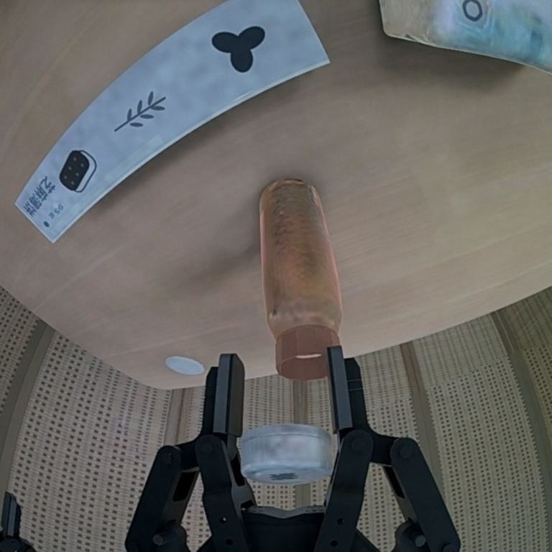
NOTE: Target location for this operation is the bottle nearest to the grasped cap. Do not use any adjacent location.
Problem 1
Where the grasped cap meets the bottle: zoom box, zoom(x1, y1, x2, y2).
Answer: zoom(180, 320, 370, 510)
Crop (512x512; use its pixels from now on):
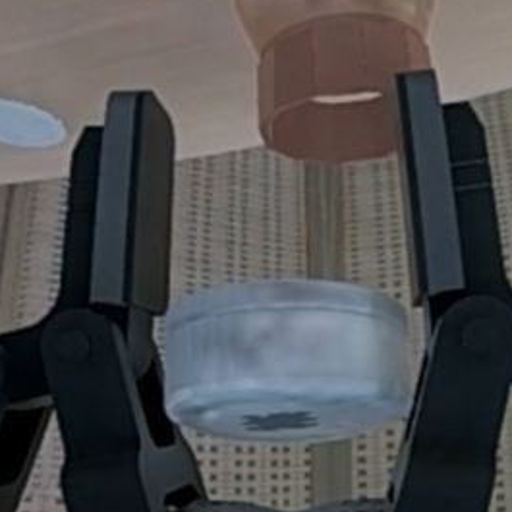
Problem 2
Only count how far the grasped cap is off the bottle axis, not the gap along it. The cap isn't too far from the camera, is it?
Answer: No, it isn't.
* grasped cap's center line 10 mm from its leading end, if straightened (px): [286, 381]
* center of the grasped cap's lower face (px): [285, 325]
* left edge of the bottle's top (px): [258, 135]
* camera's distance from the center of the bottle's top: 14.8 cm
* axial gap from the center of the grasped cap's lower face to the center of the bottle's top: 38.1 mm
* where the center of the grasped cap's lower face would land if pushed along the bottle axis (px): [283, 128]
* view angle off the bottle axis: 65.7°
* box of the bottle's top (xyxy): [258, 89, 438, 164]
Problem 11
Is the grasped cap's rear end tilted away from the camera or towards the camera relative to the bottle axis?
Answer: towards
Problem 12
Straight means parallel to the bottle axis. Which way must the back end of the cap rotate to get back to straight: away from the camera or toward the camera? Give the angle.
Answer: Away from the camera, 11.2°
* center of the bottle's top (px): [349, 131]
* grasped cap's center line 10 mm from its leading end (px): [286, 379]
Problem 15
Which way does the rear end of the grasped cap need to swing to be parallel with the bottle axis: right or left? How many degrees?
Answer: 0.7° left
